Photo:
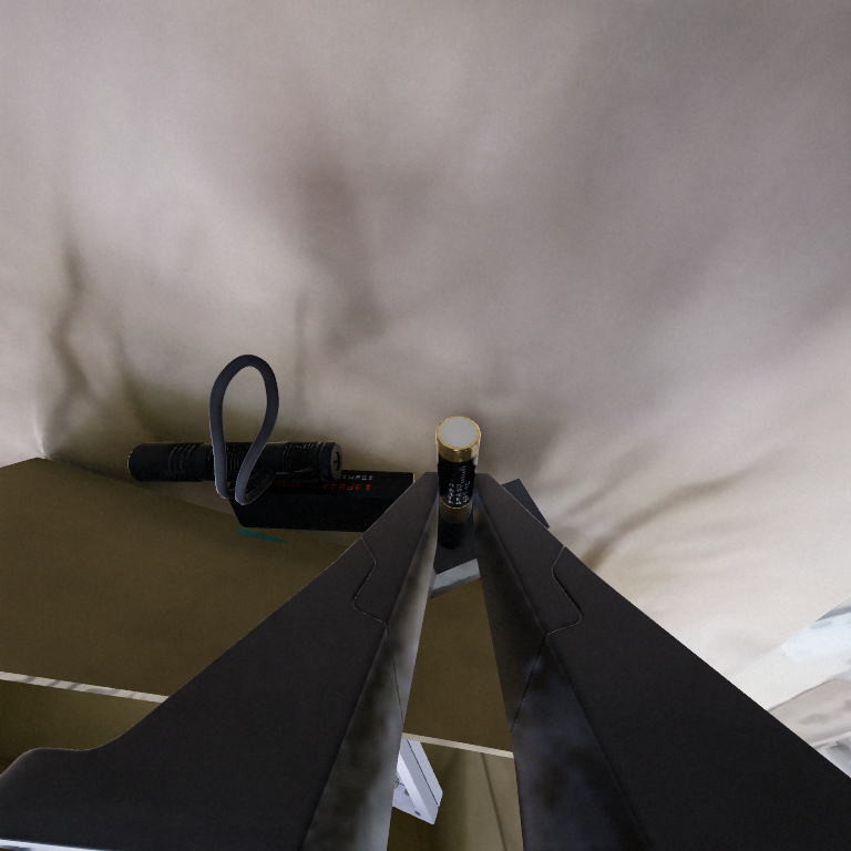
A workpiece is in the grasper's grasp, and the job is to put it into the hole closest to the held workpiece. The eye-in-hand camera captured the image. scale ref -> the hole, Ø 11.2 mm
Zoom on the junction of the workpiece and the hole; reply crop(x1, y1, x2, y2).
crop(380, 440, 520, 580)
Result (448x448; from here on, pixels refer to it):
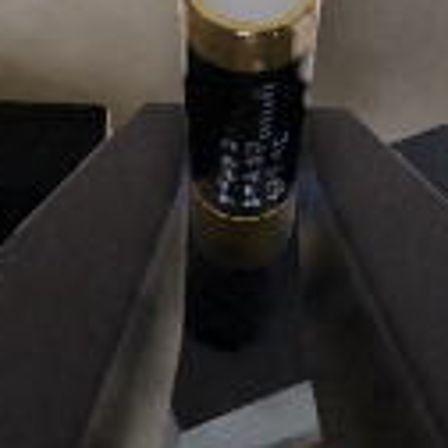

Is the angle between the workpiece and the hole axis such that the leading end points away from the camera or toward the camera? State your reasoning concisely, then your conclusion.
If it were straight, the workpiece would be seen about 25° from end-on
It's seen about 23° from end-on
Its back end leans 25 - 23 = 2° toward the camera, so its leading end points away from the camera
Answer: Away

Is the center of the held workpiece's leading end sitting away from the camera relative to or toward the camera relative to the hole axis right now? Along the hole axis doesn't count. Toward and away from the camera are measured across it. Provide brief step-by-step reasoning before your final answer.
Leading end at x=240, y=228, hole at x=226, y=298
Gap along the axis ≈ 8.5 mm
Pushed straight in, it lands at x=231, y=259
Its miss has a component of 38.6 px away from the camera
Scale that way ≈ 8.73 px/mm
Offset = 38.6 / 8.73 = 4.4 mm
Answer: Away

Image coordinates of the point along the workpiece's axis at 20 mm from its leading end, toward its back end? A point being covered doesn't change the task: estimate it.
x=244, y=137

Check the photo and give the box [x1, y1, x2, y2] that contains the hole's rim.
[174, 248, 278, 351]

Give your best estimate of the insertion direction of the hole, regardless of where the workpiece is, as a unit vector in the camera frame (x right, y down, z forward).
[-0.05, 0.61, 0.79]

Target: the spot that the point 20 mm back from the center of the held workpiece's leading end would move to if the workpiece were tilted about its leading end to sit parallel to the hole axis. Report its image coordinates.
x=267, y=137
